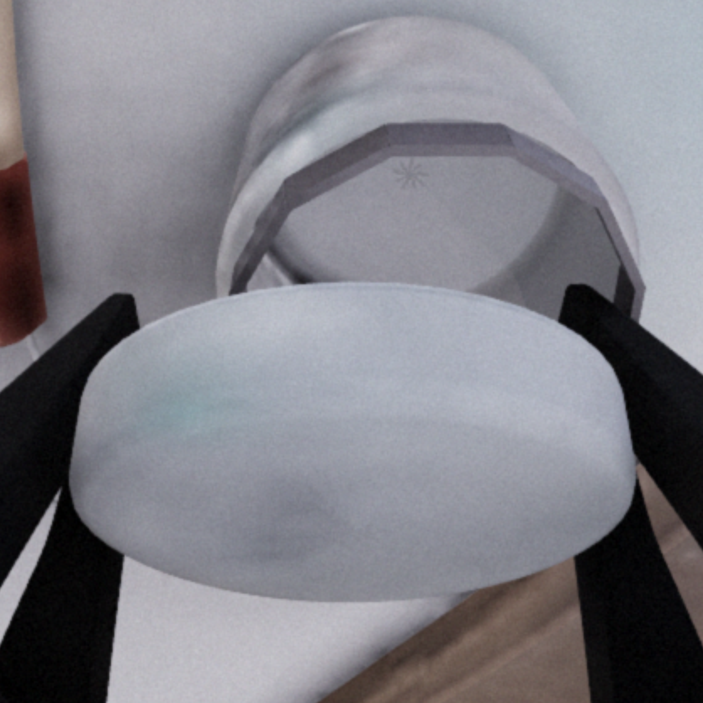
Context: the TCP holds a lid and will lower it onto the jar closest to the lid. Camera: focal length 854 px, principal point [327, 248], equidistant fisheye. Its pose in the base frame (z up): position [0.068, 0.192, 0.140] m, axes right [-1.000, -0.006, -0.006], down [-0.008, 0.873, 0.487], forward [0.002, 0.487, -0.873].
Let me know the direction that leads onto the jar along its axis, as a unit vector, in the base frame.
[0.00, 0.00, -1.00]
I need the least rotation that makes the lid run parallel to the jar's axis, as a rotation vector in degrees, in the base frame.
[22, 0, 0]
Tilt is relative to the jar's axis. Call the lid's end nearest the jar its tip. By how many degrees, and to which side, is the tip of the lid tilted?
2.9° to the right
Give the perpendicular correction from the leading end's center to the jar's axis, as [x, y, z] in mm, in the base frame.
[-11.4, -2.6, 0.0]
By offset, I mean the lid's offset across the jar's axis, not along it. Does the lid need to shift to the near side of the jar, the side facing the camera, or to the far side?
near
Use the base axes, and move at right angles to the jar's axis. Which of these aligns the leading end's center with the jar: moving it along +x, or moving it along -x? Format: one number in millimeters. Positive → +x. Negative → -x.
-11
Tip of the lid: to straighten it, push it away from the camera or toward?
Away
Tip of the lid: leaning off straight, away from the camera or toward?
Toward
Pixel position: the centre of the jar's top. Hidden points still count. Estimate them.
[440, 338]
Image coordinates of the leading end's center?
[352, 443]
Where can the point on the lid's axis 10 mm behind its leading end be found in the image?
[352, 526]
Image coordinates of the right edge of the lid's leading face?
[619, 424]
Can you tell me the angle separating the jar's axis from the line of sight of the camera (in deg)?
35.8
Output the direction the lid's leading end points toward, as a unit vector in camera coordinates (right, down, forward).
[0.01, -0.78, 0.63]
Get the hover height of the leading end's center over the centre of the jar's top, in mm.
17
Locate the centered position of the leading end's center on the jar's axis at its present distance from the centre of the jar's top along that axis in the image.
[455, 425]
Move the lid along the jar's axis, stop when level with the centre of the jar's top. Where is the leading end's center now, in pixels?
[350, 355]
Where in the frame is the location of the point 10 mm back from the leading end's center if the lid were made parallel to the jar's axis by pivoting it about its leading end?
[353, 507]
